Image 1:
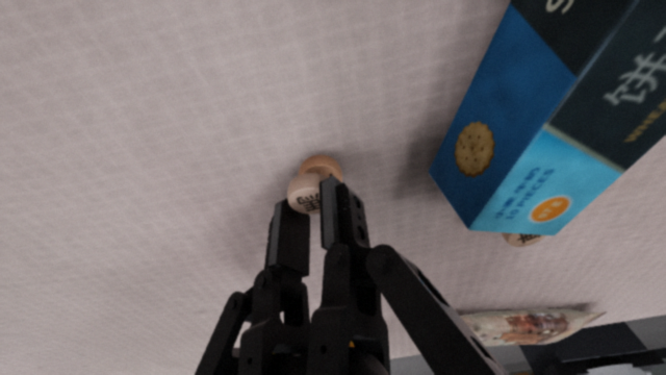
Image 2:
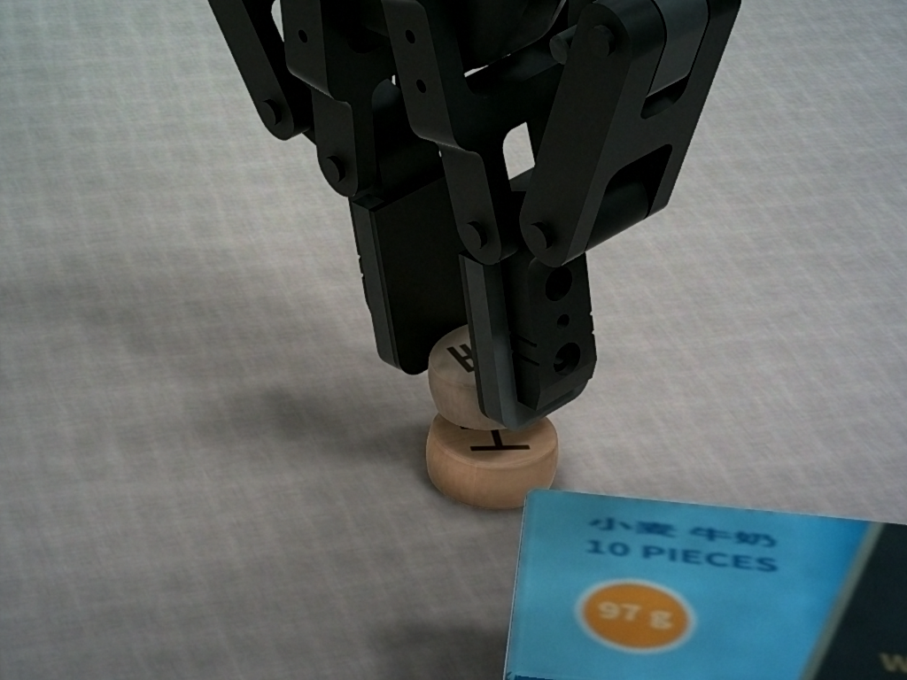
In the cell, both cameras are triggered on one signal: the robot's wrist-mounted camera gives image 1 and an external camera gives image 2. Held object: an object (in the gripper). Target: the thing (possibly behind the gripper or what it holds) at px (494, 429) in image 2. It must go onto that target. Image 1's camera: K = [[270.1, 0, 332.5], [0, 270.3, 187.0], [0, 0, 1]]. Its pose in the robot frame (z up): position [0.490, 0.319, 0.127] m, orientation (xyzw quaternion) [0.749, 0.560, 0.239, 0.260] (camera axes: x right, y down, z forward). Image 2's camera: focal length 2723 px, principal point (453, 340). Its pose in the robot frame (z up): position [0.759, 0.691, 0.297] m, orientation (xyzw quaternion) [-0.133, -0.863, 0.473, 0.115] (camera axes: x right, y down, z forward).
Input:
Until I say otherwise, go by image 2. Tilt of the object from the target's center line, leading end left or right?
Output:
Right
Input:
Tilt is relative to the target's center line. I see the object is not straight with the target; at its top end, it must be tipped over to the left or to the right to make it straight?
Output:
It must be tipped to the right.
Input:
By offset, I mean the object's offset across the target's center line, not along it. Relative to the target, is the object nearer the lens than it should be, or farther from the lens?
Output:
Farther
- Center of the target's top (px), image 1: (320, 182)
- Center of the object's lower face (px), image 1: (311, 186)
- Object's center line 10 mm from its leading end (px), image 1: (311, 201)
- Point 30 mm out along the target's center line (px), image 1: (322, 222)
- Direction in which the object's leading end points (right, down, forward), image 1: [-0.05, -0.79, 0.61]
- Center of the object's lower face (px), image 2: (497, 396)
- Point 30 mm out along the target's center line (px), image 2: (507, 294)
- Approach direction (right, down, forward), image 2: [-0.07, 0.85, 0.53]
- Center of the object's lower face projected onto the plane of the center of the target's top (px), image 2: (495, 414)
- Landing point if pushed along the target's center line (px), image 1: (311, 181)
